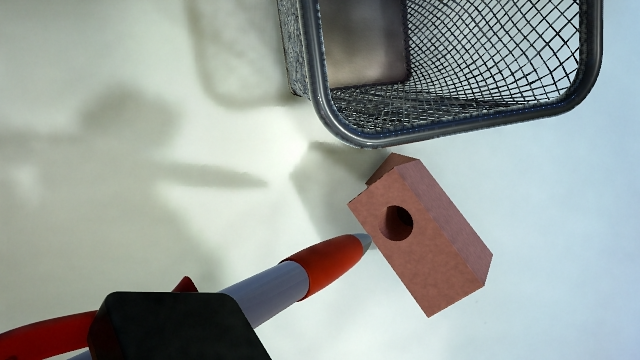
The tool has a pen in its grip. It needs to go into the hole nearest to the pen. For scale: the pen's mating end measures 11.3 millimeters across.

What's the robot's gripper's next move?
Tilt the pen's back end 3.0 deg down in the image, pivoting on its leading end. Shift the pen 3 mm right and 1 mm up in the image. Then slide it straight in.
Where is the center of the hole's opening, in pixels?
(395, 223)
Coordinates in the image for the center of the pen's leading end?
(366, 239)
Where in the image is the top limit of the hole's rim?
(395, 205)
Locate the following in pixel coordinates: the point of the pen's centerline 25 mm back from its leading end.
(339, 254)
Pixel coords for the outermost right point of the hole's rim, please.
(413, 225)
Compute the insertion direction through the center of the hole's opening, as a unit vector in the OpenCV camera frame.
[0.43, -0.11, 0.89]
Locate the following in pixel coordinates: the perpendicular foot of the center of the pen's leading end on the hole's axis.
(376, 237)
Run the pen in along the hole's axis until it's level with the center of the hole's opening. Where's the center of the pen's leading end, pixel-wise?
(386, 225)
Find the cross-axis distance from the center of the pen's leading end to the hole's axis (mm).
4
